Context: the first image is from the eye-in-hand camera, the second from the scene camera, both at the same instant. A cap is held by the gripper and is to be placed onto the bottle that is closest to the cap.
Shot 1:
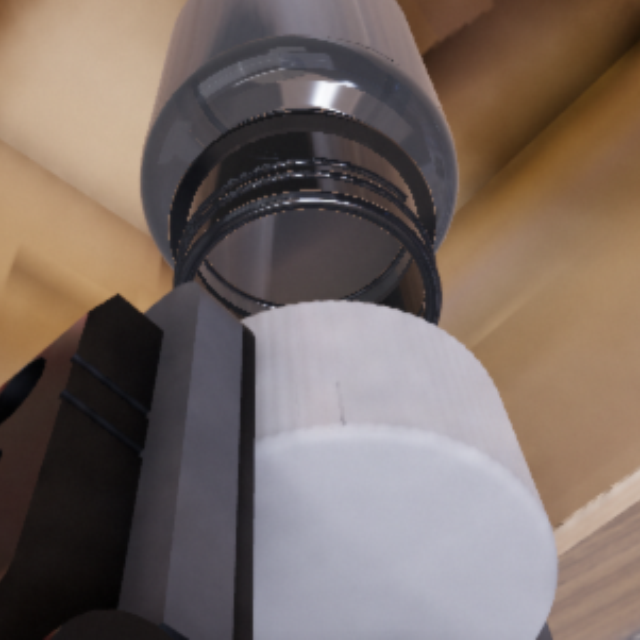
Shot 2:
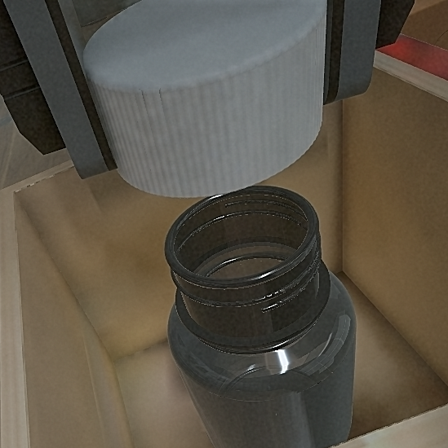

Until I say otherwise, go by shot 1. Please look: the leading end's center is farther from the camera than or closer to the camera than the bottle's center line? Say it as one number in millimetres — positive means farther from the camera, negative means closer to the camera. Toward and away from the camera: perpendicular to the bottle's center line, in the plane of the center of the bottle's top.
1

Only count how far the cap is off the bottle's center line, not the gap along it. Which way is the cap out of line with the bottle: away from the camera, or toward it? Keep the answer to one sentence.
It is out of line away from the camera.

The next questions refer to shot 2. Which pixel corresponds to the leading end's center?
x=211, y=131

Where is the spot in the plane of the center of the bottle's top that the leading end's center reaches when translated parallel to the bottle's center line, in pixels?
x=232, y=230

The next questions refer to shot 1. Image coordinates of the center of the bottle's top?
x=308, y=314

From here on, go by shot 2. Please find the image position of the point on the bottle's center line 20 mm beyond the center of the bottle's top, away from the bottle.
x=219, y=144

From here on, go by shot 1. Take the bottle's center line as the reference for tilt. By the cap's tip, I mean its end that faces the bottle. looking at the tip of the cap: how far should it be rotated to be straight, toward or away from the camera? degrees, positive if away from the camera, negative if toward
-5°

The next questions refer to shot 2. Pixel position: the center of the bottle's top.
x=236, y=229

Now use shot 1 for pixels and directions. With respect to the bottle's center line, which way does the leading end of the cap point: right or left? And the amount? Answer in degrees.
left, 2°

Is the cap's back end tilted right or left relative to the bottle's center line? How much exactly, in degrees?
right, 2°

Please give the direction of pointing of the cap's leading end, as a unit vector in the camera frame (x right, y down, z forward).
[-0.09, -0.47, 0.88]

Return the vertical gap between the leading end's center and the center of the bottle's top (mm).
23 mm

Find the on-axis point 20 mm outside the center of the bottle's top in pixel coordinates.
x=315, y=432

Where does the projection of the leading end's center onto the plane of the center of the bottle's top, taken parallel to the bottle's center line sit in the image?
x=314, y=318

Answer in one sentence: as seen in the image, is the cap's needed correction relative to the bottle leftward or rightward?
Its needed correction is leftward.

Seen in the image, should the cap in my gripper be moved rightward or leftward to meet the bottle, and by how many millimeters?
Leftward, 1 mm

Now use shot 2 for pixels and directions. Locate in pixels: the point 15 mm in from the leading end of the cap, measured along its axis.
x=198, y=44

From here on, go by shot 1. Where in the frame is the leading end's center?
x=324, y=457
